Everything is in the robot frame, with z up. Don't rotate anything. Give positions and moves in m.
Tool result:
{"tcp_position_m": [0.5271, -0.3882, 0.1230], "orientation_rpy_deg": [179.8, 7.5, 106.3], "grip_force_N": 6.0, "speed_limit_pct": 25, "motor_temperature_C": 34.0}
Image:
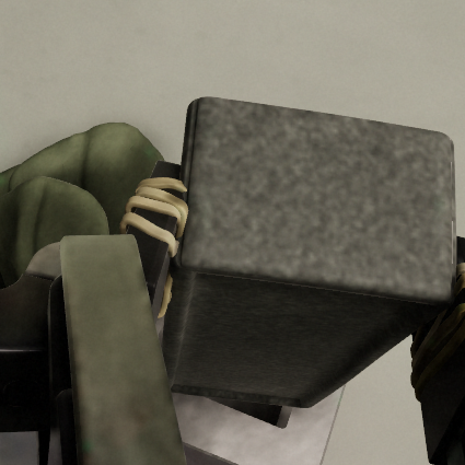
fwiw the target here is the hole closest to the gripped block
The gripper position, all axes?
[0.5271, -0.3882, 0.1230]
